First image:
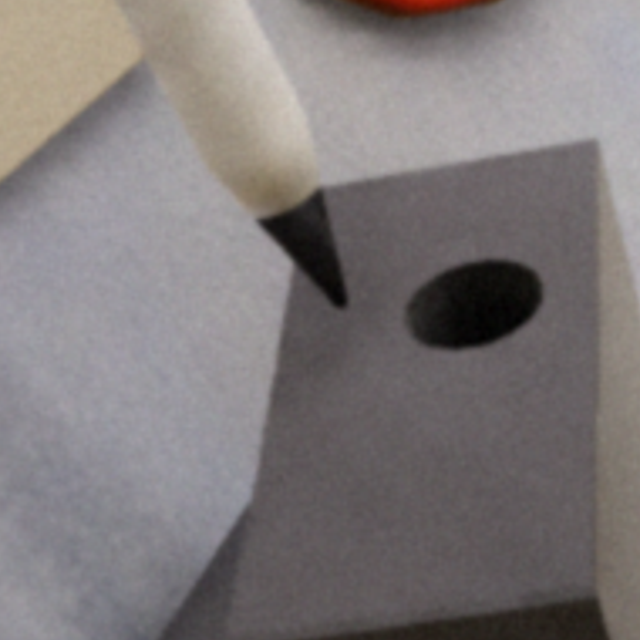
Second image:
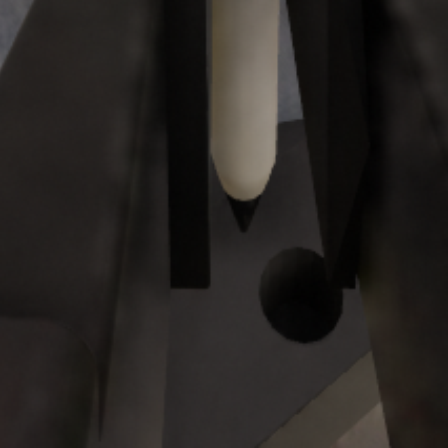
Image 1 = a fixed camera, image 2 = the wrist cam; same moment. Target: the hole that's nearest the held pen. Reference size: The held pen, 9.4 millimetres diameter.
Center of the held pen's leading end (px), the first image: (345, 310)
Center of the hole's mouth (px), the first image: (473, 303)
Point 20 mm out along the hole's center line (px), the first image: (416, 116)
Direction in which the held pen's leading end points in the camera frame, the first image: [0.40, 0.81, 0.41]
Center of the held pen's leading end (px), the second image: (243, 233)
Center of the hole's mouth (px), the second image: (300, 293)
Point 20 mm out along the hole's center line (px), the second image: (306, 237)
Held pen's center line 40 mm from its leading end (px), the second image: (243, 39)
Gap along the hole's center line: 4 mm
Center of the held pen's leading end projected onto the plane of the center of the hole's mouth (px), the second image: (243, 243)
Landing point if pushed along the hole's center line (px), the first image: (357, 345)

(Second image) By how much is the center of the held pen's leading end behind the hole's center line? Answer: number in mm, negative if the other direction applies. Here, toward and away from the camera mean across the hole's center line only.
6

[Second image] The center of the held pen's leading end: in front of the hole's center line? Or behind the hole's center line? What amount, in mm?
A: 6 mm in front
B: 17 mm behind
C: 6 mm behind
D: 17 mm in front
C

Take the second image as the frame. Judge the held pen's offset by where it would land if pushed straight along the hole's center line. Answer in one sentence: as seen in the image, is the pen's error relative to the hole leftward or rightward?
Its error is leftward.

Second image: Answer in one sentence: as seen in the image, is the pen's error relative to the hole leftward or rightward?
Its error is leftward.

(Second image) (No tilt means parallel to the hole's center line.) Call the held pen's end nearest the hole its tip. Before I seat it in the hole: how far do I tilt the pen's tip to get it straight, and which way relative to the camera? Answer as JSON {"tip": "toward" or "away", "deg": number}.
{"tip": "away", "deg": 13.5}

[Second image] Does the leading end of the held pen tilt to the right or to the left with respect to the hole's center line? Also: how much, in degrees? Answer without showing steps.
Right, 1.0°

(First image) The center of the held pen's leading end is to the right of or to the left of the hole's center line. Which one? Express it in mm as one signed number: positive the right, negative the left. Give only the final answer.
-11

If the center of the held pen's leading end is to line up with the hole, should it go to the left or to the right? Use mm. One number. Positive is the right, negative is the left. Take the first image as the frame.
11
